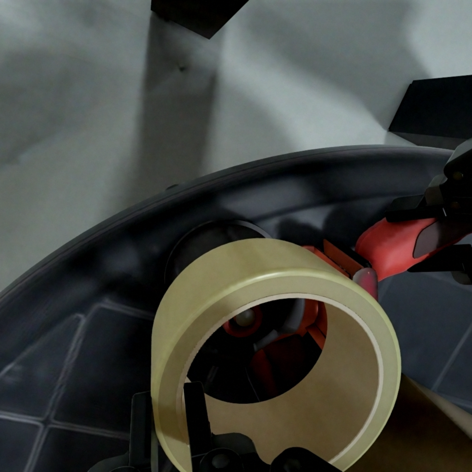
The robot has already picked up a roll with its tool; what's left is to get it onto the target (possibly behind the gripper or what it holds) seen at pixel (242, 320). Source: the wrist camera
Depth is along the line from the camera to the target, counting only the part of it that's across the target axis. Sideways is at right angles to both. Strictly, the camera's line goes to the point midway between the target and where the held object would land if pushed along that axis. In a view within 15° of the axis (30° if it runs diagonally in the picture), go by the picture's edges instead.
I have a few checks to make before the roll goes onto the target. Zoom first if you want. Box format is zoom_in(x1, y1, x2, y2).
zoom_in(100, 190, 380, 470)
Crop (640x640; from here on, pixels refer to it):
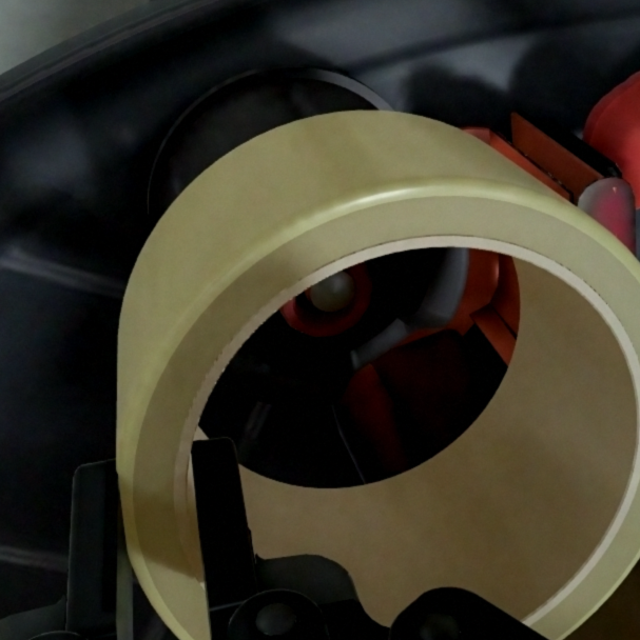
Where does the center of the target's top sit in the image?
(327, 297)
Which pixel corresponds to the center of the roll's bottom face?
(352, 330)
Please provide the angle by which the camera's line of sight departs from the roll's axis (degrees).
30
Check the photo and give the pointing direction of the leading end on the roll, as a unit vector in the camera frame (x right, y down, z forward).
[-0.19, -0.23, 0.95]
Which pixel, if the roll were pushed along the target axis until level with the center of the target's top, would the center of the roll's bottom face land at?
(327, 279)
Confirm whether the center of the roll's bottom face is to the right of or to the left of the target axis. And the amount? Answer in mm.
2 mm right
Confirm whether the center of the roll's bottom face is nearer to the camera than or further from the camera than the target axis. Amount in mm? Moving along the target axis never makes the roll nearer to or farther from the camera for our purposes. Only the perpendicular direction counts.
5 mm nearer
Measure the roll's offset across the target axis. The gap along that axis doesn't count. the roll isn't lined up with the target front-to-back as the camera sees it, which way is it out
forward, toward the camera
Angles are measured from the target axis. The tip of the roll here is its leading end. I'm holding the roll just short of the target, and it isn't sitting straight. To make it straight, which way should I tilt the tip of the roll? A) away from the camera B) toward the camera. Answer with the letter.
B
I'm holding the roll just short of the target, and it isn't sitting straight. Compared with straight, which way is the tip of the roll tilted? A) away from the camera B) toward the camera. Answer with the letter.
A
